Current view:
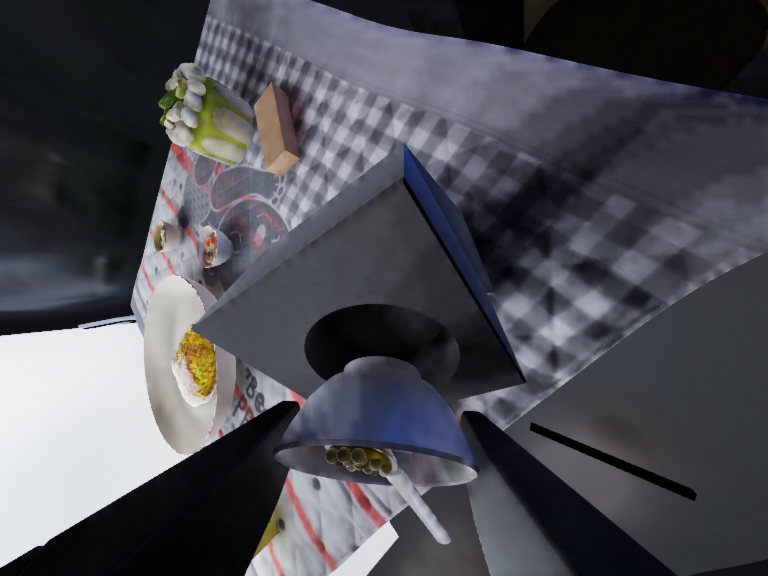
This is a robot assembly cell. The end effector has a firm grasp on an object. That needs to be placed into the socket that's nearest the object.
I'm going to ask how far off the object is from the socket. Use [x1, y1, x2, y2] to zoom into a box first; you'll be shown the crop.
[210, 186, 600, 576]
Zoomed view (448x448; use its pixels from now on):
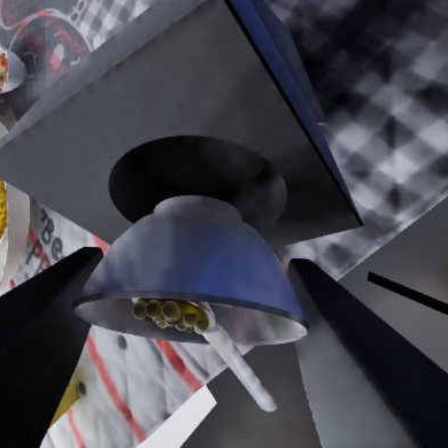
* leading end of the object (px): (197, 218)
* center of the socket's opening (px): (196, 200)
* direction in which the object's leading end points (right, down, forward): [0.07, -0.69, 0.72]
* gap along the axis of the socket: 3.0 mm
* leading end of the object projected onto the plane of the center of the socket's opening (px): (198, 206)
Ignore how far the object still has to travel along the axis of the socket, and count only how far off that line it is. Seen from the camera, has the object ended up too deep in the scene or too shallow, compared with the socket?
Too deep
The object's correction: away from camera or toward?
Toward the camera.
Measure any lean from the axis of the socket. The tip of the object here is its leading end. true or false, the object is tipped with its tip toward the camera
true
